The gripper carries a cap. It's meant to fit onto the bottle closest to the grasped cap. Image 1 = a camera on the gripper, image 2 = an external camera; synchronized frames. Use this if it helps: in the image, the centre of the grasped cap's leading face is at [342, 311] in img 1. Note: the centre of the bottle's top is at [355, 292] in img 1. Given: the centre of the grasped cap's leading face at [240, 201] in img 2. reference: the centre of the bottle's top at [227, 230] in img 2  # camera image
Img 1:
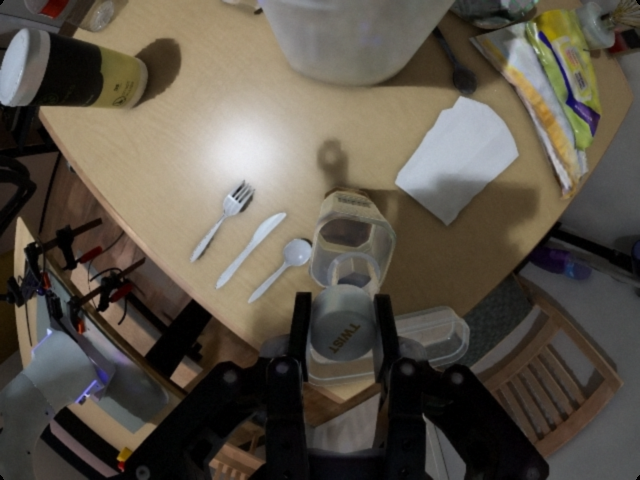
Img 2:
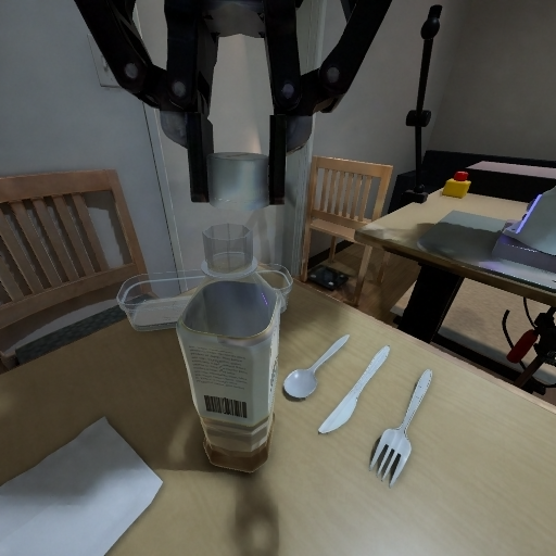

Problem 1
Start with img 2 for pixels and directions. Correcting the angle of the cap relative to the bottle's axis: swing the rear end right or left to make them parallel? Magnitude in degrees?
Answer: 0 degrees
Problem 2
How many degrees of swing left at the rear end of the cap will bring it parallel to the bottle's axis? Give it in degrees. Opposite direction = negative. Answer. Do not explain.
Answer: 0
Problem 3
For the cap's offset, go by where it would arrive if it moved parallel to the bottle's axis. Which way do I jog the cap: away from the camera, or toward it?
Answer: toward
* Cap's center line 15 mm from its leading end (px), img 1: [342, 329]
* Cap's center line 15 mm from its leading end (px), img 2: [239, 170]
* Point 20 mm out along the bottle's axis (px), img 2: [225, 192]
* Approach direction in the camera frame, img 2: [-0.04, 0.85, 0.52]
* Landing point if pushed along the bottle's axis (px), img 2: [241, 228]
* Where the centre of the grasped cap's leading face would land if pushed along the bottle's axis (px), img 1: [342, 297]
